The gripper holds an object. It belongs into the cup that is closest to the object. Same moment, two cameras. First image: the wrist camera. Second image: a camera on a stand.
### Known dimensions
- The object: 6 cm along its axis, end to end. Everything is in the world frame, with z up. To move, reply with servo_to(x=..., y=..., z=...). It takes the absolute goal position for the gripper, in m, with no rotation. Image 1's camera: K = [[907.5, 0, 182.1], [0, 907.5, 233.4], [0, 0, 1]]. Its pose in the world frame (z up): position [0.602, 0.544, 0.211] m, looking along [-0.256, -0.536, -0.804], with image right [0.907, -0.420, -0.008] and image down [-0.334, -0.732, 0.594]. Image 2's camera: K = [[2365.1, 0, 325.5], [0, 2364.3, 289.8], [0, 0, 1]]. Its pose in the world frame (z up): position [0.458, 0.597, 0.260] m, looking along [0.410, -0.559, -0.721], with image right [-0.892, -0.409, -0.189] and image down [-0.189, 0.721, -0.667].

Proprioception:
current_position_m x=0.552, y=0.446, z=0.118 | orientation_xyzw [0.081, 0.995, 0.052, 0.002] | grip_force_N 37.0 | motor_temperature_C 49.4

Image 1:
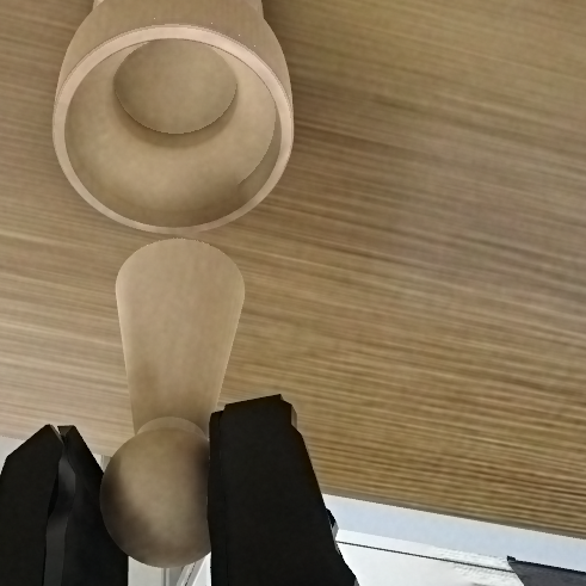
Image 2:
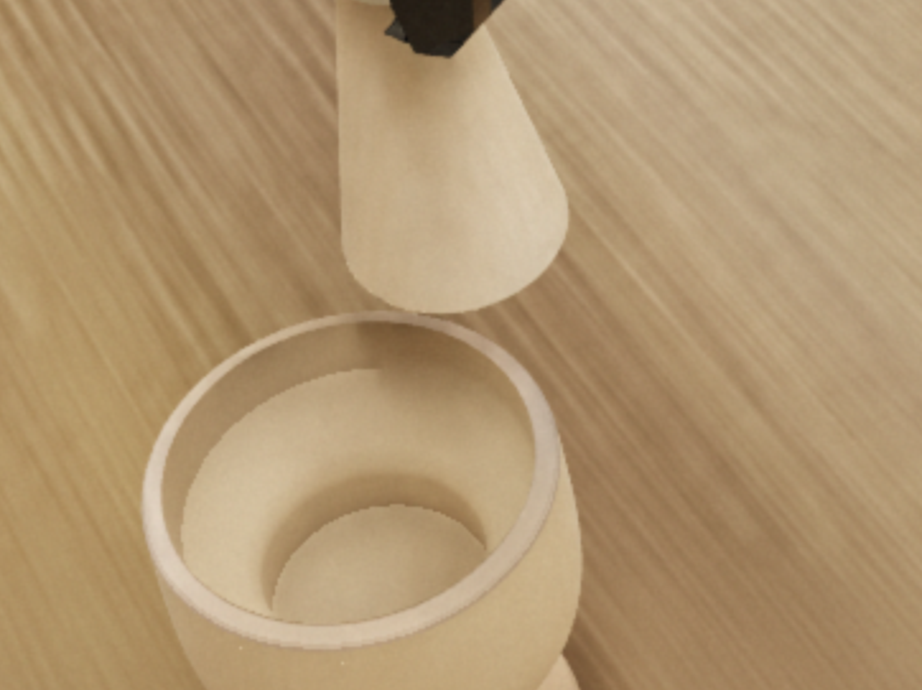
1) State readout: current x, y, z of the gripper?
x=0.552, y=0.446, z=0.118
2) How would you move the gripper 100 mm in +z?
servo_to(x=0.552, y=0.446, z=0.218)
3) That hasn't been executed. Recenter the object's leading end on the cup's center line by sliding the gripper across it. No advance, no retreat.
servo_to(x=0.560, y=0.467, z=0.118)
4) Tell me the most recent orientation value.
[0.081, 0.995, 0.052, 0.002]
